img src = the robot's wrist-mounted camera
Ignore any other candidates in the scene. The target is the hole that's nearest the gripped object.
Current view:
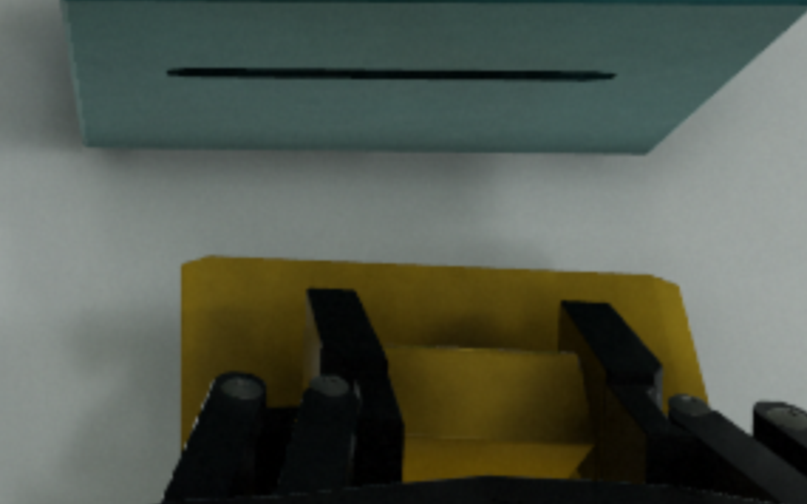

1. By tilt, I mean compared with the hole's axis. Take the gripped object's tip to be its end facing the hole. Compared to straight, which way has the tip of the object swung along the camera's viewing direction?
Away from the camera
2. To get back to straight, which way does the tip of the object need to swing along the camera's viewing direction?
Toward the camera
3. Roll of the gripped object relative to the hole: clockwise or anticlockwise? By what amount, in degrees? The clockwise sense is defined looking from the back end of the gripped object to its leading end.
clockwise, 1°
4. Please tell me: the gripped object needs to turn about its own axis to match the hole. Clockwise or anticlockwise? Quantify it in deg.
anticlockwise, 1°
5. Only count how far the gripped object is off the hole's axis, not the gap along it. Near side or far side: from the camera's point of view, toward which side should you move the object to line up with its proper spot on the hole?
Far side
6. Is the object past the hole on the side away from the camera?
No
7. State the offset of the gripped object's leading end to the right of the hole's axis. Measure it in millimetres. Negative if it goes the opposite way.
3
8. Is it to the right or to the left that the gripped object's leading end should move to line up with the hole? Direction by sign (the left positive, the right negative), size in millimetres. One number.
3
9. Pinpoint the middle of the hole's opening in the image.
[389, 74]
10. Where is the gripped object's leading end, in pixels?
[426, 269]
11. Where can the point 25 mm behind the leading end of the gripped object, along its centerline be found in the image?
[449, 456]
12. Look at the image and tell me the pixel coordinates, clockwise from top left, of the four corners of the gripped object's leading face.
[182, 253], [678, 274], [670, 286], [181, 265]
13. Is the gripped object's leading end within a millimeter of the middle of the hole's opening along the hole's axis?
no
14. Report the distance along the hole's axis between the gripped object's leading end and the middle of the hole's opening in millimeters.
31 mm
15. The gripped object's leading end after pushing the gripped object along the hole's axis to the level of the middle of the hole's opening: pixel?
[404, 60]
